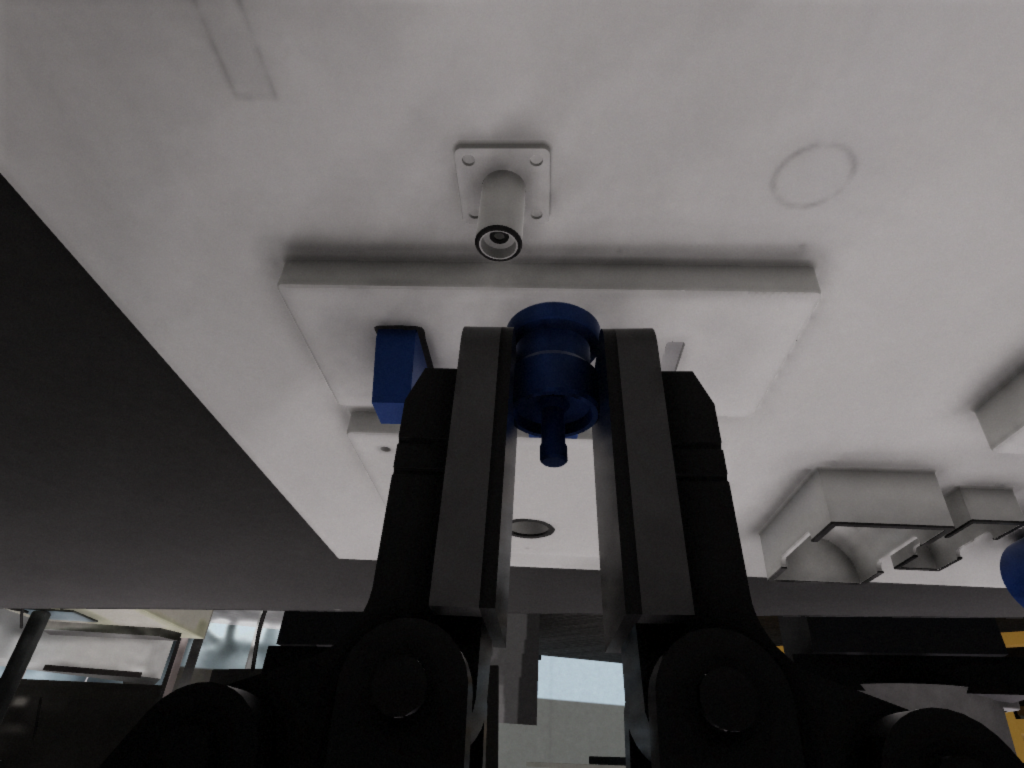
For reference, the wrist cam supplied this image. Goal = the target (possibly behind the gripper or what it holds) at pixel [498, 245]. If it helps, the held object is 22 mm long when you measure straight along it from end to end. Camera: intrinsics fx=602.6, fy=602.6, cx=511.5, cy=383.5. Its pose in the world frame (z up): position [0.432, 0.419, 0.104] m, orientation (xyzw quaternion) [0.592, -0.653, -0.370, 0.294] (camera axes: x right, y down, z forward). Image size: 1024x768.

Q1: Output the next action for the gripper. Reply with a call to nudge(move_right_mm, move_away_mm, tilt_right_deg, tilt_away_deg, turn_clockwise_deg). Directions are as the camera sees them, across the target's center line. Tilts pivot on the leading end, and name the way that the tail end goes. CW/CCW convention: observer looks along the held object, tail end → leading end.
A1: nudge(-9.7, 3.4, -1, 0, 0)
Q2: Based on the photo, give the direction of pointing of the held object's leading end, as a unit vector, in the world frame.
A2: [-0.01, 0.02, -1.00]
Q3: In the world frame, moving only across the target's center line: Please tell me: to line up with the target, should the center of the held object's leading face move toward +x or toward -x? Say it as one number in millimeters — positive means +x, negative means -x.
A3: -1.9
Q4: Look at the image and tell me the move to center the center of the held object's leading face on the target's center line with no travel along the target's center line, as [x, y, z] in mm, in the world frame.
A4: [-1.9, 10.1, 0.0]
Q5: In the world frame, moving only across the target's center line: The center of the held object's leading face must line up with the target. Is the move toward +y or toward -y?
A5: +y
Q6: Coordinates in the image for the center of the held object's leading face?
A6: (553, 331)
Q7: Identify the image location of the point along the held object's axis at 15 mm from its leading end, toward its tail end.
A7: (552, 415)
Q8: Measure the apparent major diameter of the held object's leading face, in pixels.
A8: 94
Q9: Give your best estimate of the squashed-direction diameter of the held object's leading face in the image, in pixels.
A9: 60
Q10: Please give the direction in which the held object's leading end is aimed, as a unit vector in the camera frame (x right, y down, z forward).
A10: [0.04, -0.83, 0.56]
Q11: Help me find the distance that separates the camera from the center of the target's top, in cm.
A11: 10.9 cm
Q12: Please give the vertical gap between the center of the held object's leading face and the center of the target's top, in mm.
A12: 21.4
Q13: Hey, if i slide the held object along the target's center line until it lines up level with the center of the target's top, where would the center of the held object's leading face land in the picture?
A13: (555, 234)
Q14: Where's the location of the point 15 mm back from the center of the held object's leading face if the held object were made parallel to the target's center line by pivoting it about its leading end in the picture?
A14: (551, 416)
